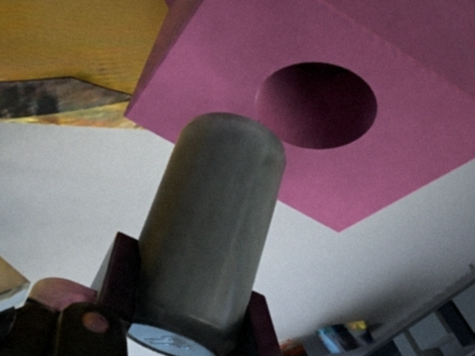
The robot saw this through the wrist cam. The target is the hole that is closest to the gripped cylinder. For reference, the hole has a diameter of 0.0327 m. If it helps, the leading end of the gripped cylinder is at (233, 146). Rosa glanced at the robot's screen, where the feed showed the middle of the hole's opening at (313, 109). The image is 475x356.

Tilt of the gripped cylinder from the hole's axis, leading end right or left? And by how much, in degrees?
Right, 3°
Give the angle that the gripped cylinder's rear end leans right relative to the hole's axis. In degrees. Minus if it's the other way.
-3
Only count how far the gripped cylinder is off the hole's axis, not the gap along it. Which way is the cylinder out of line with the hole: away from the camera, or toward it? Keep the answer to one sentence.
It is out of line toward the camera.
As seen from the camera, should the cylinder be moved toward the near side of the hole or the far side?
far
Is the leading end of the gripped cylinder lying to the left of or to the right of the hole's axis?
Left
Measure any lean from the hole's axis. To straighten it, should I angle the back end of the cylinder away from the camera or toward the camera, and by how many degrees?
Toward the camera, 6 degrees
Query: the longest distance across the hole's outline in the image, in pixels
122 px
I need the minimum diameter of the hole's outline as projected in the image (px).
87 px
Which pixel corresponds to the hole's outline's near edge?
(327, 63)
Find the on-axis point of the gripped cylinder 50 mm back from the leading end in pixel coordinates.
(173, 325)
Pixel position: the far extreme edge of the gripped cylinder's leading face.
(230, 175)
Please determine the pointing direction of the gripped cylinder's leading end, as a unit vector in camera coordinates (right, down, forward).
[0.32, -0.85, 0.42]
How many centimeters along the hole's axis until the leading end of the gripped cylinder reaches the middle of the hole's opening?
2.08 cm
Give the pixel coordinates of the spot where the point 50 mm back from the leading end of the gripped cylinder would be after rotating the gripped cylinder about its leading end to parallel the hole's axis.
(185, 321)
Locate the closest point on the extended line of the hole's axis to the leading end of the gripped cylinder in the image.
(303, 166)
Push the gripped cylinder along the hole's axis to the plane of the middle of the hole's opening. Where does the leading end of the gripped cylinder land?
(248, 90)
